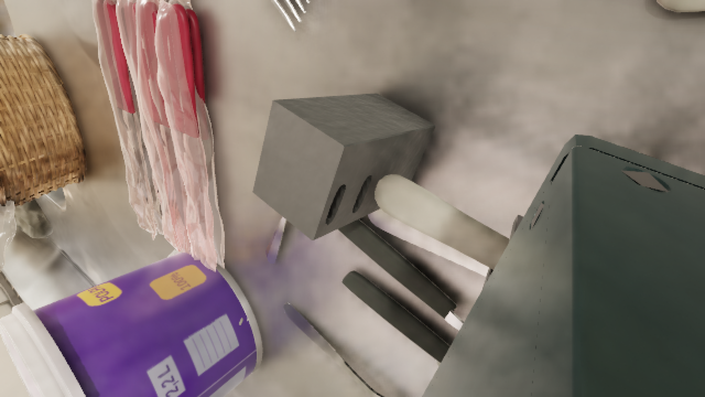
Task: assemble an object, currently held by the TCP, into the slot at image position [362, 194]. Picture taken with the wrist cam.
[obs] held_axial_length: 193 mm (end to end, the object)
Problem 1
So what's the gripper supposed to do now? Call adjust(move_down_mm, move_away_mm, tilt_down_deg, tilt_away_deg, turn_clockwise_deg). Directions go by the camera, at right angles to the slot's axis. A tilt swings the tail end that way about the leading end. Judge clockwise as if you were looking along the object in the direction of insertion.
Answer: adjust(7.1, -1.4, 4, -1, 0)

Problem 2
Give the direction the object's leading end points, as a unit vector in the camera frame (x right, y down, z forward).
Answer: [-0.79, -0.47, 0.40]

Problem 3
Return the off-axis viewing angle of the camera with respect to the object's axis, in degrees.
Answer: 69°

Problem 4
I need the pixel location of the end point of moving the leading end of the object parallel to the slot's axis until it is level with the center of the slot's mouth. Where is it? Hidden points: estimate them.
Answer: (371, 182)
